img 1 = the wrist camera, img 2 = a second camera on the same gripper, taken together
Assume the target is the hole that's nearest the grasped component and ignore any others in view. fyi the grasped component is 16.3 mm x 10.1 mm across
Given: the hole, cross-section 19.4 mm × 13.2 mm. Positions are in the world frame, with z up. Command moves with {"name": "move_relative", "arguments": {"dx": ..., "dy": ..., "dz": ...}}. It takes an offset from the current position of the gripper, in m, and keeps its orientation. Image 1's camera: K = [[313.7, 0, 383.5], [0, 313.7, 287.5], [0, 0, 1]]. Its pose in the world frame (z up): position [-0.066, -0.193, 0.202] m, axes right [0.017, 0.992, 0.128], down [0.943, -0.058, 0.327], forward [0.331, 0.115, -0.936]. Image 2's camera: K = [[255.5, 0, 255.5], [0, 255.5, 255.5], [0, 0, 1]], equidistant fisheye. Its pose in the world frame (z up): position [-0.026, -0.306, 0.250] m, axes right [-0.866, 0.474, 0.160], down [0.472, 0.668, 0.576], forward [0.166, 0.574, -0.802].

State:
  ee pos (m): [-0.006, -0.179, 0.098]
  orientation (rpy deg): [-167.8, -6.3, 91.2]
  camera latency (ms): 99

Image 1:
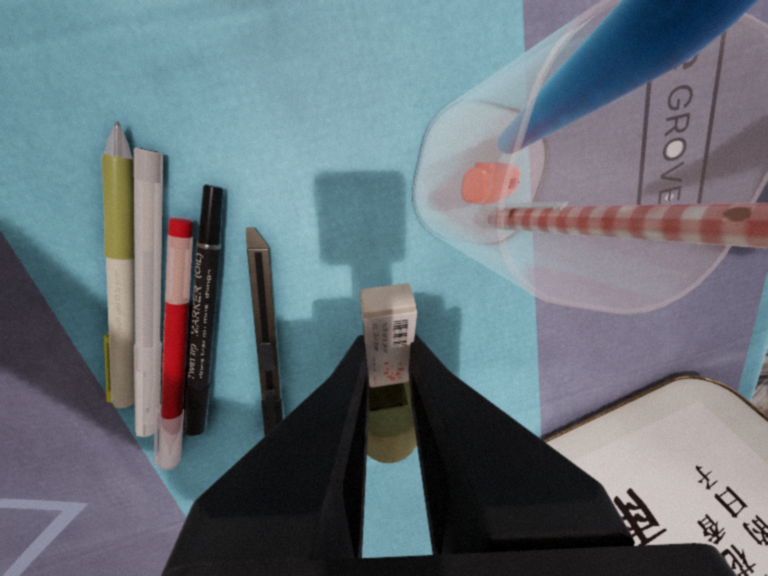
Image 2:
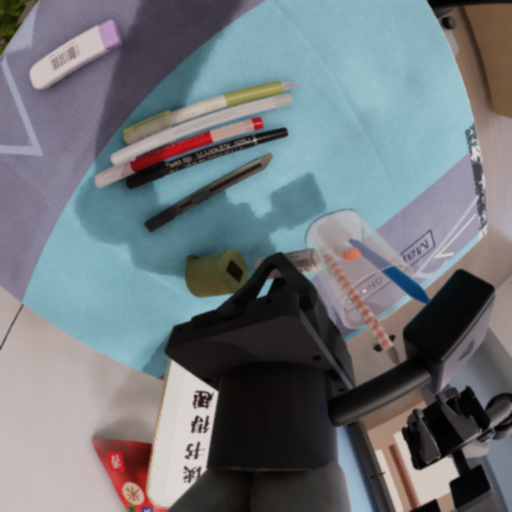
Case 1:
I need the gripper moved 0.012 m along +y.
{"name": "move_relative", "arguments": {"dx": 0.000, "dy": 0.012, "dz": 0.000}}
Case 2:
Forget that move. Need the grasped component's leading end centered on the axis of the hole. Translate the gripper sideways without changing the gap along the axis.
{"name": "move_relative", "arguments": {"dx": -0.001, "dy": -0.001, "dz": -0.003}}
